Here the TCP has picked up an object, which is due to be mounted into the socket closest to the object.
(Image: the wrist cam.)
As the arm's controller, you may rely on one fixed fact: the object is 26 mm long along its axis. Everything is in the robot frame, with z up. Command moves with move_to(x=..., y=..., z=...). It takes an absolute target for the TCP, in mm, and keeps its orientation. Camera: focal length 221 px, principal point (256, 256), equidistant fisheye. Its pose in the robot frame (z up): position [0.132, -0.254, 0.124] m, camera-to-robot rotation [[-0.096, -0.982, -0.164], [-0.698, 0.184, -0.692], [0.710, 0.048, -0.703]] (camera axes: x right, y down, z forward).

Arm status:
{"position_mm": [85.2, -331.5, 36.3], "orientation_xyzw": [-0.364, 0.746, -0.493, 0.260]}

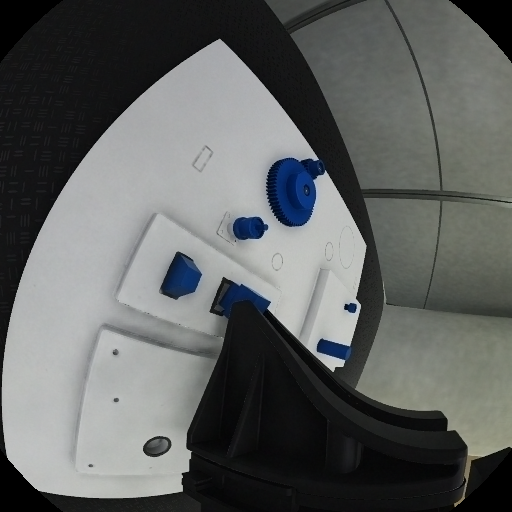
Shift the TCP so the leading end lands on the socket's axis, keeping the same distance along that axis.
move_to(x=82.8, y=-329.5, z=36.3)

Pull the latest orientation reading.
[-0.364, 0.746, -0.493, 0.260]

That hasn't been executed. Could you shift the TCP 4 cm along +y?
move_to(x=85.2, y=-291.5, z=36.3)
